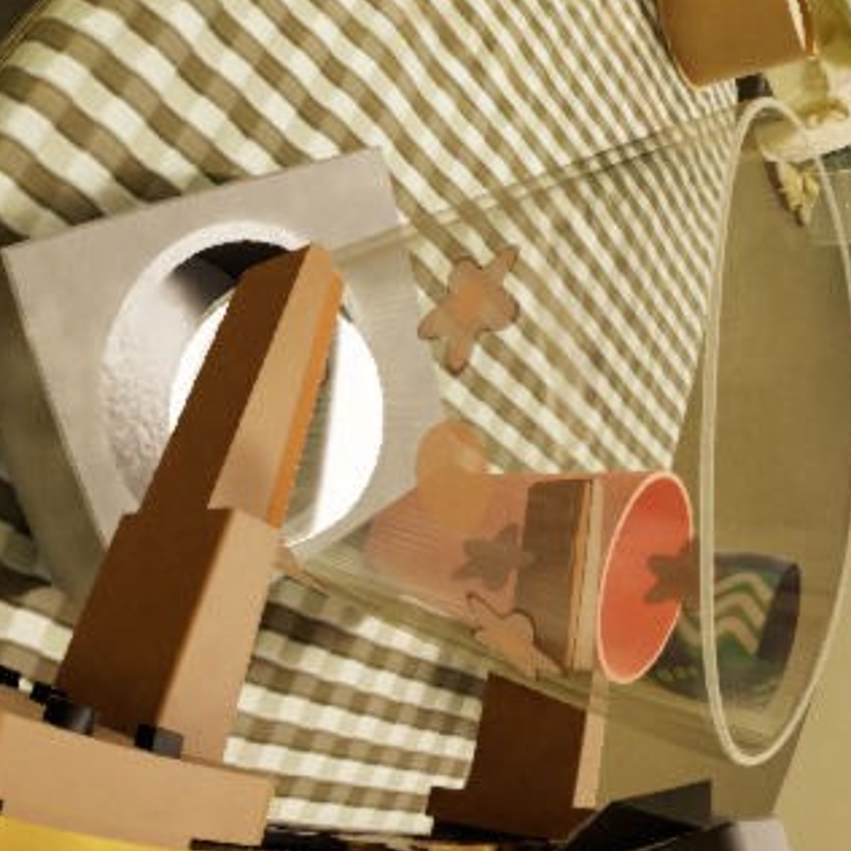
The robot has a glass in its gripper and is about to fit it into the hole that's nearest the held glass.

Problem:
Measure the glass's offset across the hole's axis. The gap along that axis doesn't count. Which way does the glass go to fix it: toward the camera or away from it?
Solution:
Away from the camera, 5 mm.
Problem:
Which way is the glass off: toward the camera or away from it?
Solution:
Toward the camera, 5 mm.
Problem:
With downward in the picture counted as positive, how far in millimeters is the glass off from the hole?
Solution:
+5 mm
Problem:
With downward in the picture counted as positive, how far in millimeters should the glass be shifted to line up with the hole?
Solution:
-5 mm
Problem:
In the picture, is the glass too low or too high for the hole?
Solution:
It's too low in the picture.
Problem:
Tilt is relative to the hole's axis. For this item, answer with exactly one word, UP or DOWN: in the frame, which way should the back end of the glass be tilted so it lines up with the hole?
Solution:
DOWN
